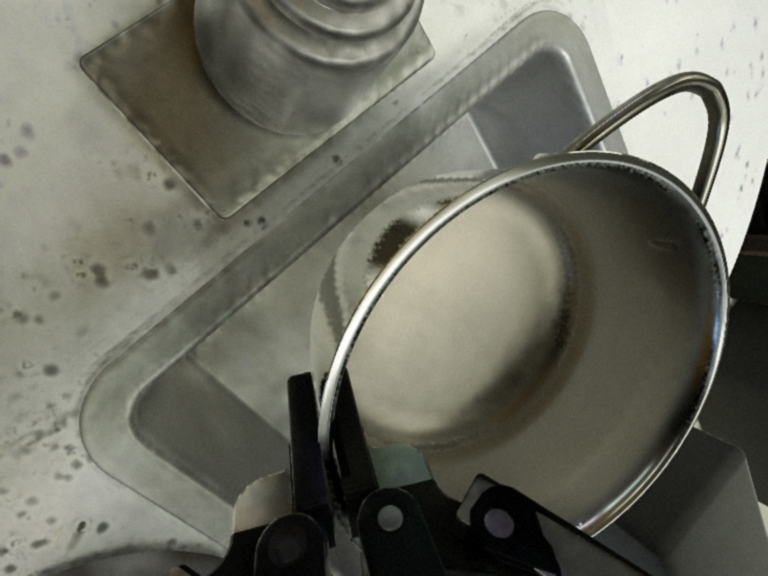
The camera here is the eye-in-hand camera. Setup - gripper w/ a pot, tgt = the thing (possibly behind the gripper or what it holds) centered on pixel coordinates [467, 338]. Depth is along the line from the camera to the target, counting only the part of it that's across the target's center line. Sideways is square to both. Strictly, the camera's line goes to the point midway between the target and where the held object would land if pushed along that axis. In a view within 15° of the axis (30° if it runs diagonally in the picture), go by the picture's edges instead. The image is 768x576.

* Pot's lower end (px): (450, 319)
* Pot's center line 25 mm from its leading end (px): (483, 344)
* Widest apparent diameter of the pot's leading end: 254 px
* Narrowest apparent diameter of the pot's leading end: 211 px
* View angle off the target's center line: 40°
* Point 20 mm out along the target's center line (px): (496, 353)
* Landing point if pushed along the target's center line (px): (440, 314)
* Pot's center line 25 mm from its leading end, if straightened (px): (489, 336)

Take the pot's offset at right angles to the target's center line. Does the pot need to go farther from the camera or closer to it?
Farther from the camera, by 19.5 mm.

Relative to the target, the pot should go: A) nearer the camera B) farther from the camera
B

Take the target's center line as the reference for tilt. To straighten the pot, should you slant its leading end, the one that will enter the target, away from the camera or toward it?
toward

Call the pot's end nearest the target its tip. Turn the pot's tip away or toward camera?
toward
